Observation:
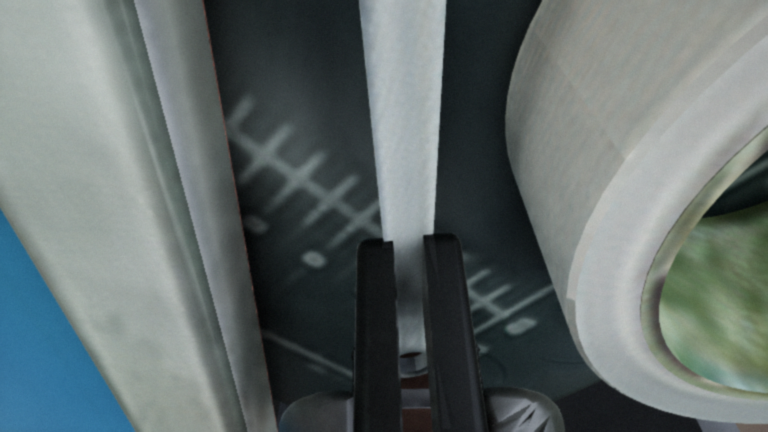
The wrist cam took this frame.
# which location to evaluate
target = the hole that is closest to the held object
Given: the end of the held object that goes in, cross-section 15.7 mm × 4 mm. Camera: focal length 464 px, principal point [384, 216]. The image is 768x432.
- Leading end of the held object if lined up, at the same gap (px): [409, 393]
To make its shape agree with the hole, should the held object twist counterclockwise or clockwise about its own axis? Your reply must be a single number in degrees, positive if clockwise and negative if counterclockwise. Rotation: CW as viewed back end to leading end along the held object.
6
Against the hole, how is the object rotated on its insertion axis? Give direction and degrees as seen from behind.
Anticlockwise 6°
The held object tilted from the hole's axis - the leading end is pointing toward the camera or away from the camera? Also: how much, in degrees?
Away, 6°
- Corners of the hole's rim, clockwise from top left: [377, 390], [440, 389], [441, 406], [377, 407]
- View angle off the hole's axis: 28°
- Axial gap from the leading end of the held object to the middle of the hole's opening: 2.4 mm
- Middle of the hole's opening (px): [409, 398]
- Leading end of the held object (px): [409, 370]
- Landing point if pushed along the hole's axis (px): [409, 375]
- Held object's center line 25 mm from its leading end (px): [408, 319]
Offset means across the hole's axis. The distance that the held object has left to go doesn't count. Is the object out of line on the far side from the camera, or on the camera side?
On the far side from the camera, 6.7 mm.
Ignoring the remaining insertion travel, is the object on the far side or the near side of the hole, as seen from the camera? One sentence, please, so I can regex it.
It is on the far side.
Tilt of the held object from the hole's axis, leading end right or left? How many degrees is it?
0°
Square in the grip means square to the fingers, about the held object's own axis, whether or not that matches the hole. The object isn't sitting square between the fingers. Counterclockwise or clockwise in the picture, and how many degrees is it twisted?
Counterclockwise, 5°
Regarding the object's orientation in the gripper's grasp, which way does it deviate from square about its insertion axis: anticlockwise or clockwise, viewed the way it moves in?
Anticlockwise
